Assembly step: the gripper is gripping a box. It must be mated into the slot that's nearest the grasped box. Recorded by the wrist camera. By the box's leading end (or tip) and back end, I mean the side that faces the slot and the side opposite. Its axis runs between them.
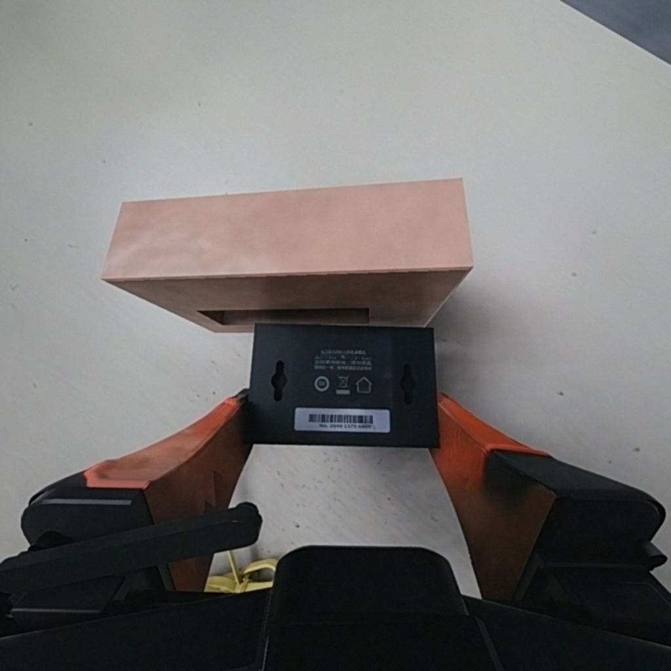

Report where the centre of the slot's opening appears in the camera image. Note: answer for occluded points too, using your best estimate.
(287, 317)

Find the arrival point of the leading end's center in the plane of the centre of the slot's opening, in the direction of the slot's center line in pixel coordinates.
(343, 319)

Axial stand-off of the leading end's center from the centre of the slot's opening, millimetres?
5.8 mm

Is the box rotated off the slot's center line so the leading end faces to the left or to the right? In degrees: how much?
0°

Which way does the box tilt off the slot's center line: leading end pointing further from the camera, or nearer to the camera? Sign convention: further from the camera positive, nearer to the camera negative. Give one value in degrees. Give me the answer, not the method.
-4

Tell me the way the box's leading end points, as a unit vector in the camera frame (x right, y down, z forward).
[0.02, -0.98, 0.19]

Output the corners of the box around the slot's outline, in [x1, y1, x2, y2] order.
[195, 307, 370, 325]

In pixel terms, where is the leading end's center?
(343, 330)

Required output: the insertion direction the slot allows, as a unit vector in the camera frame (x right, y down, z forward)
[0.02, -0.97, 0.26]

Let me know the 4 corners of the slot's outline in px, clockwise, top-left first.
(195, 310), (370, 307), (369, 323), (222, 325)

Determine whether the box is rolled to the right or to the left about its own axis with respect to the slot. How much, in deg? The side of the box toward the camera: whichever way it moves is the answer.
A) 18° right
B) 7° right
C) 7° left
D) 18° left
B

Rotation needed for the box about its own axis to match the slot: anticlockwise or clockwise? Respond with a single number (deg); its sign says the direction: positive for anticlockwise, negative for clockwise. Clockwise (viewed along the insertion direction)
7
